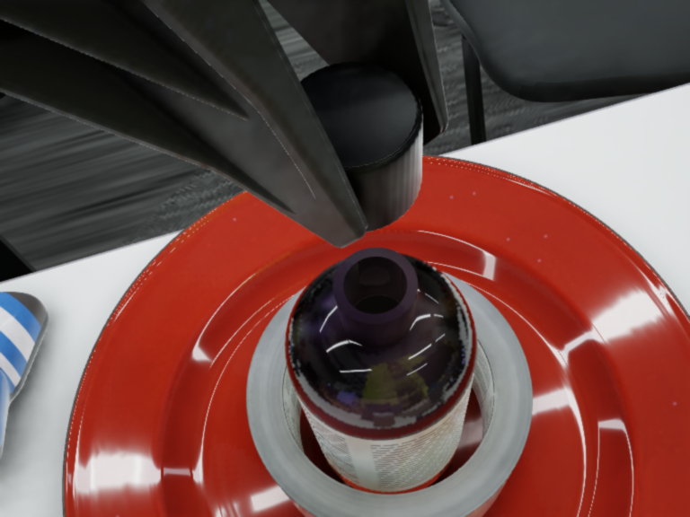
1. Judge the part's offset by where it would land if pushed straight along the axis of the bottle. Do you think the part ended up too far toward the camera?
No
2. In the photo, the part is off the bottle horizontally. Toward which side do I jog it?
The right side
